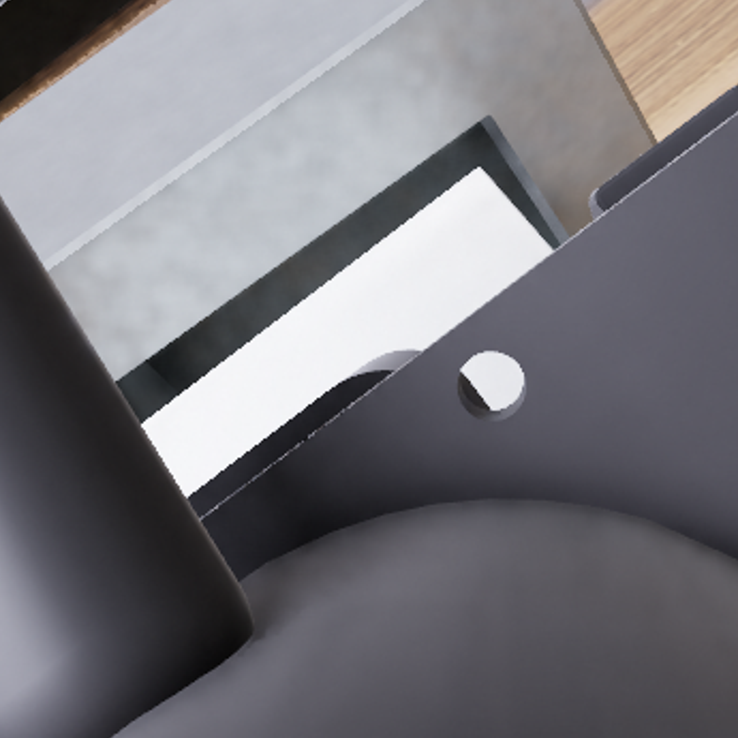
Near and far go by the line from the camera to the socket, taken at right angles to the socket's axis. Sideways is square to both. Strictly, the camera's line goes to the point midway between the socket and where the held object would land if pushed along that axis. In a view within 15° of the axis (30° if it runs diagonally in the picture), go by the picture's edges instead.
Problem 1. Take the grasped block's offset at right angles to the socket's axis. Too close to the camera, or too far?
Too far.
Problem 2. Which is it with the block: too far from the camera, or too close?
Too far from the camera, 3.4 mm.
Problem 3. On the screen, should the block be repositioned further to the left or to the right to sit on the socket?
It should be repositioned further to the right.
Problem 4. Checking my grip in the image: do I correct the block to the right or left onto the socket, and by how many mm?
Right, 1.4 mm
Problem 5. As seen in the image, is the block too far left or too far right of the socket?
Too far left
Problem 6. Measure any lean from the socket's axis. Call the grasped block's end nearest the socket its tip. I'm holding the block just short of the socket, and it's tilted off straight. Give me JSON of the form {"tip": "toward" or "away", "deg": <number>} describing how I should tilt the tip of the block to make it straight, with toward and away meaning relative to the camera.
{"tip": "toward", "deg": 5}
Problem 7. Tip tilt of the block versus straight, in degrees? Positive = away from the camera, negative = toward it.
+5°
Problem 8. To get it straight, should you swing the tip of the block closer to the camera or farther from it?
closer
